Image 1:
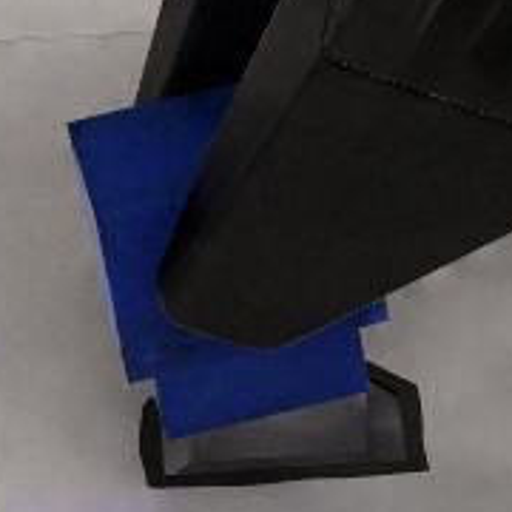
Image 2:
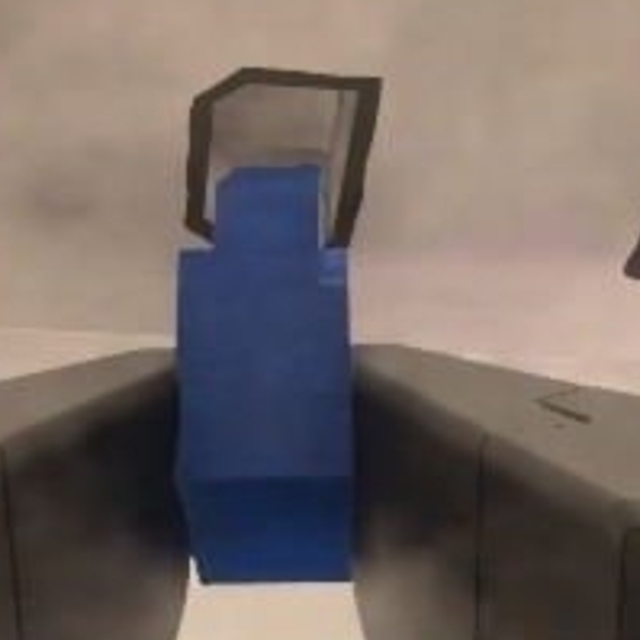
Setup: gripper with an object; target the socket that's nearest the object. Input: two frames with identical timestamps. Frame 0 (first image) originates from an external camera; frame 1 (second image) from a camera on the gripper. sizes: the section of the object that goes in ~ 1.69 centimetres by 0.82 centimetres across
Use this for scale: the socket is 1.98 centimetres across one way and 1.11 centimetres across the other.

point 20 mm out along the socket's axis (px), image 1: [276, 233]
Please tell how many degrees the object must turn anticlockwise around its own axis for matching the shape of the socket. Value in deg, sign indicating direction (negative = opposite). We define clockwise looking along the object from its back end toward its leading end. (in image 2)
-8
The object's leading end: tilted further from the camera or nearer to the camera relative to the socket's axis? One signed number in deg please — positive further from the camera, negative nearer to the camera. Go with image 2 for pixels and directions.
-7
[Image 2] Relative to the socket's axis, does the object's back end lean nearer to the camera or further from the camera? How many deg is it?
further, 7°
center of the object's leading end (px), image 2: [272, 224]
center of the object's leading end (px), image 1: [259, 384]
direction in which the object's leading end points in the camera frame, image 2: [0.00, -0.88, 0.48]
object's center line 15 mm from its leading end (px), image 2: [270, 394]
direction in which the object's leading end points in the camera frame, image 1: [0.10, 0.73, 0.67]
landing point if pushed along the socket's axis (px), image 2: [272, 184]
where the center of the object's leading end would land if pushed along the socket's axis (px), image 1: [260, 423]
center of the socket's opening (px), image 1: [281, 423]
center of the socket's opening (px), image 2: [276, 171]
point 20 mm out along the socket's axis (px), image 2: [275, 379]
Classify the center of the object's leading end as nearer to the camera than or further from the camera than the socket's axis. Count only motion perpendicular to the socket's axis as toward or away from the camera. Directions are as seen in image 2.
further
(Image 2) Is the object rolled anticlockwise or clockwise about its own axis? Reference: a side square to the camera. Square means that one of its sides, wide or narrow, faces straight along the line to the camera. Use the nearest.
anticlockwise
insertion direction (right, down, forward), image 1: [-0.02, 0.75, 0.66]
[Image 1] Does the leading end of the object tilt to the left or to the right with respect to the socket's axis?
right
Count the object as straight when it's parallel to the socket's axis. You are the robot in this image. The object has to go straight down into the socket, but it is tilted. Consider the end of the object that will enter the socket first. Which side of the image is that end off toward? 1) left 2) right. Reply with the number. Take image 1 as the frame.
2
